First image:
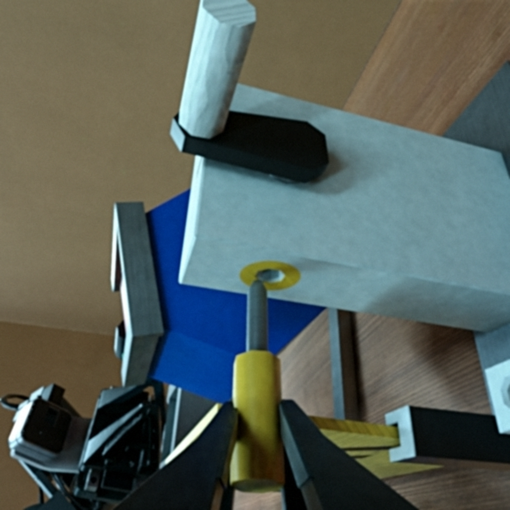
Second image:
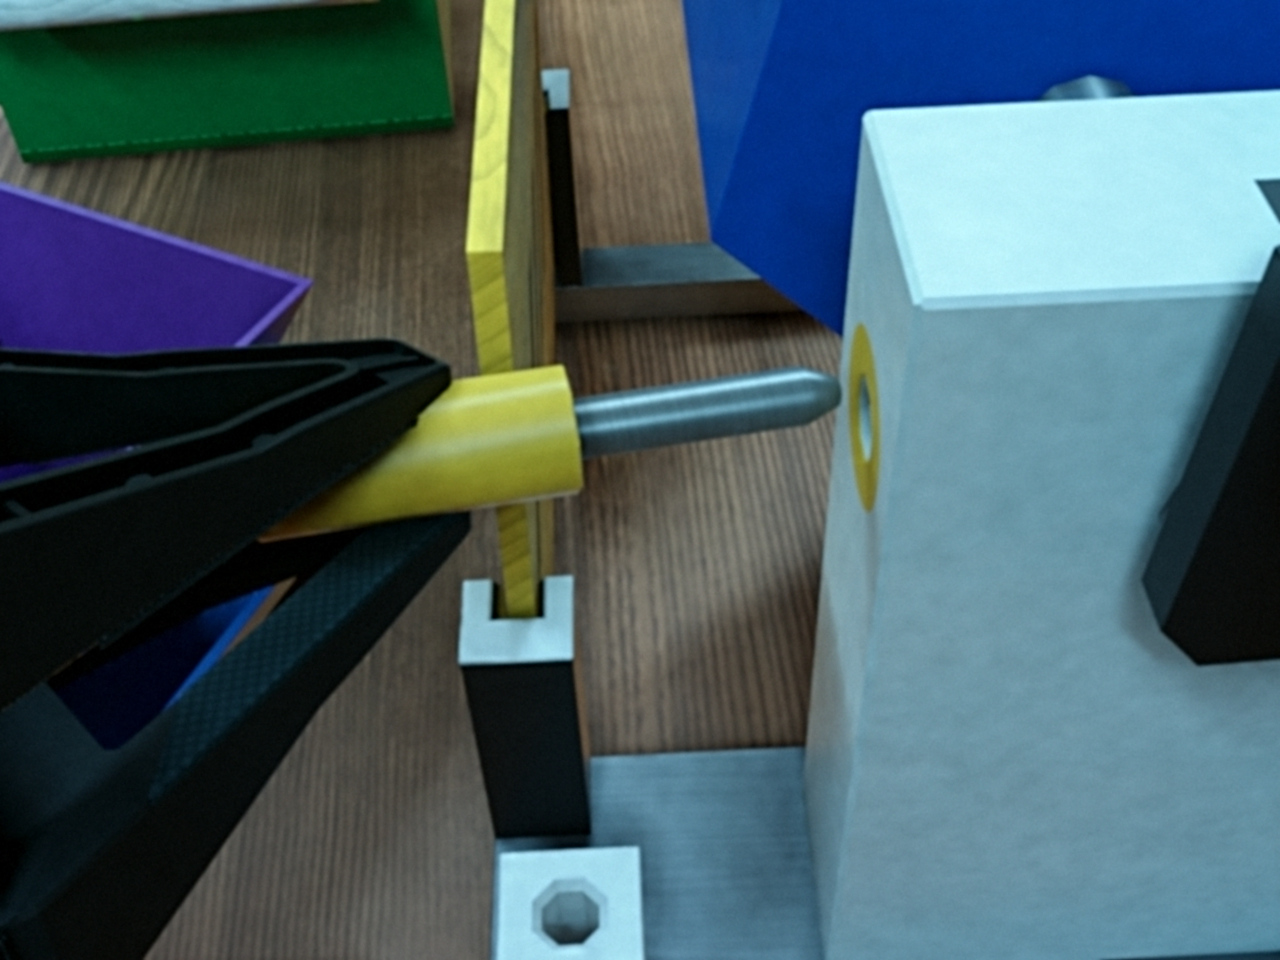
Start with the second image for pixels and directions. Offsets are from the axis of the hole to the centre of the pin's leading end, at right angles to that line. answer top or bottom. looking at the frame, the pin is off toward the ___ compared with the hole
top
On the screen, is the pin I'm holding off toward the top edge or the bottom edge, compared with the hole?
top
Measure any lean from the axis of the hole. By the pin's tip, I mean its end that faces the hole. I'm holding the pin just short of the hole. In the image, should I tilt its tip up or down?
Down
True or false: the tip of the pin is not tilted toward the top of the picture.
False
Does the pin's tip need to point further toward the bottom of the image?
Yes
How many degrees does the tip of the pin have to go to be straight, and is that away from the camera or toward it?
7°, toward the camera
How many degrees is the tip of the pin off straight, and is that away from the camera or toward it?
7°, away from the camera
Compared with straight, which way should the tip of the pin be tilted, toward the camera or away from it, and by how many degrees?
Toward the camera, 7°
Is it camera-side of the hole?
Yes.
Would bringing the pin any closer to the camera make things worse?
Yes
